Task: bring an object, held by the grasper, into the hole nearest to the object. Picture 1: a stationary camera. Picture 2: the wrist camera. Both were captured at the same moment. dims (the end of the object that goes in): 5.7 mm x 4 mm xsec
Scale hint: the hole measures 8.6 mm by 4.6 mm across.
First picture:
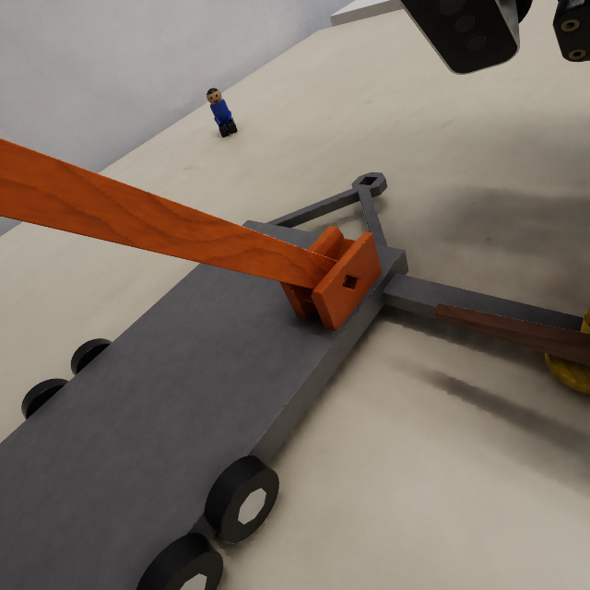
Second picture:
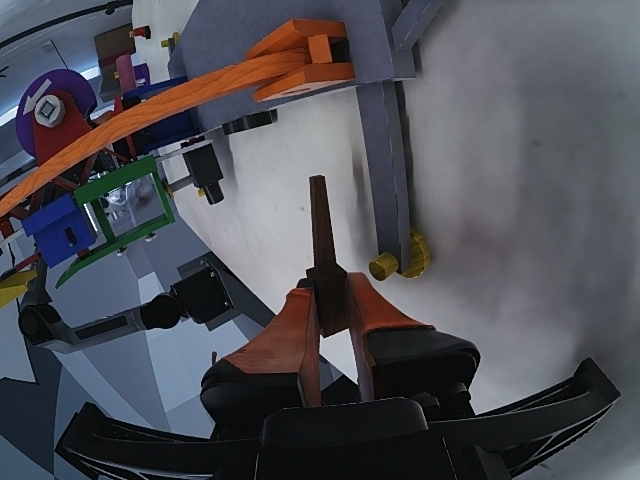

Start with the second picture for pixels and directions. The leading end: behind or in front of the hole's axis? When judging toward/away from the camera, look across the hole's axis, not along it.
behind
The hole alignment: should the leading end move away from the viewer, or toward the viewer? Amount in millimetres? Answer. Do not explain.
1.6 mm toward
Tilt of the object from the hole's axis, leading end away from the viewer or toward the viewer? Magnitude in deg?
2 degrees away
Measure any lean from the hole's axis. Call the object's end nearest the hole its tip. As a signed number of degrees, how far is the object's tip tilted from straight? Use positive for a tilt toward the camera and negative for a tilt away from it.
-2°
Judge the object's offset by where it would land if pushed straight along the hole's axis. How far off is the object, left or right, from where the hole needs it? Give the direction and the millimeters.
0.7 mm right
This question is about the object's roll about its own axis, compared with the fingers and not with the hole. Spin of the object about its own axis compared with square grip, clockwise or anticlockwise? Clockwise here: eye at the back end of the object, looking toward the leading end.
clockwise
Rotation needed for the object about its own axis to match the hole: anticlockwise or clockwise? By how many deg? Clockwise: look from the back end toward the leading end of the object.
26 degrees anticlockwise
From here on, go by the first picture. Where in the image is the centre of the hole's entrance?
[351, 282]
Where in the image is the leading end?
[437, 311]
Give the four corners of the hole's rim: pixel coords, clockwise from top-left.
[347, 273], [359, 277], [355, 290], [343, 287]
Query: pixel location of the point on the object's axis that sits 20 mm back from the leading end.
[507, 329]
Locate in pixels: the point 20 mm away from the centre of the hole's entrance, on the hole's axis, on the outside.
[402, 296]
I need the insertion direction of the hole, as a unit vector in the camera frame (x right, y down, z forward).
[-0.74, -0.25, 0.62]
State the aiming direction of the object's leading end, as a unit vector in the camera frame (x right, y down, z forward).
[-0.67, -0.20, 0.71]
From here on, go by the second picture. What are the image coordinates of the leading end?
[316, 176]
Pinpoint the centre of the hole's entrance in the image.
[295, 91]
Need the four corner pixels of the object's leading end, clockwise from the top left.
[308, 176], [320, 174], [325, 175], [313, 178]
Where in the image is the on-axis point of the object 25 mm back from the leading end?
[322, 238]
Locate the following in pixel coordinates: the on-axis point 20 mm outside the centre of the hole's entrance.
[308, 145]
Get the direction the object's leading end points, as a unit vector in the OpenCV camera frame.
[-0.09, -0.91, -0.41]
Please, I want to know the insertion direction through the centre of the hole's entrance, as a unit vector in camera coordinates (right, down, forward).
[-0.21, -0.88, -0.44]
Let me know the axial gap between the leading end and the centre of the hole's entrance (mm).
32.0
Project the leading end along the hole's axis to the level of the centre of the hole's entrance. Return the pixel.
[297, 91]
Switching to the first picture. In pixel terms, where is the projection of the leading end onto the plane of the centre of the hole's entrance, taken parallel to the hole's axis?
[350, 286]
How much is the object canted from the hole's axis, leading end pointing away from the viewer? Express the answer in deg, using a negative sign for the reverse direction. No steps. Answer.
7
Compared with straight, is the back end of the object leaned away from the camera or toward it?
Toward the camera
